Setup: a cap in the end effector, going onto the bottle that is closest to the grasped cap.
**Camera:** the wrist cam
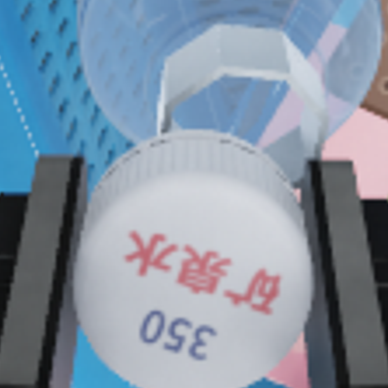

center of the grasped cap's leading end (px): (194, 234)
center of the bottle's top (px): (242, 141)
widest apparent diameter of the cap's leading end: 220 px
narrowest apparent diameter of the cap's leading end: 208 px
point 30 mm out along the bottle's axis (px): (257, 281)
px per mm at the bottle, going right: 6.5
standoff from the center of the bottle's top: 0.87 cm
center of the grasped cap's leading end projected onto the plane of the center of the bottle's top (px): (193, 196)
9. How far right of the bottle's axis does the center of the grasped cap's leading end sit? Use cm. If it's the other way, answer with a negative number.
-0.83
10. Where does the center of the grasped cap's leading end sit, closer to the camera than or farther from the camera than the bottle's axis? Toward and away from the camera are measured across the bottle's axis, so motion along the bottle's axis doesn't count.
farther
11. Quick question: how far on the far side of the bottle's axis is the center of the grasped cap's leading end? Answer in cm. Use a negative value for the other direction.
0.99
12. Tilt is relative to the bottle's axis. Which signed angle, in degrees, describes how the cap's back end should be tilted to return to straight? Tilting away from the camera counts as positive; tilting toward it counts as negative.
+15°
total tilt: 15°
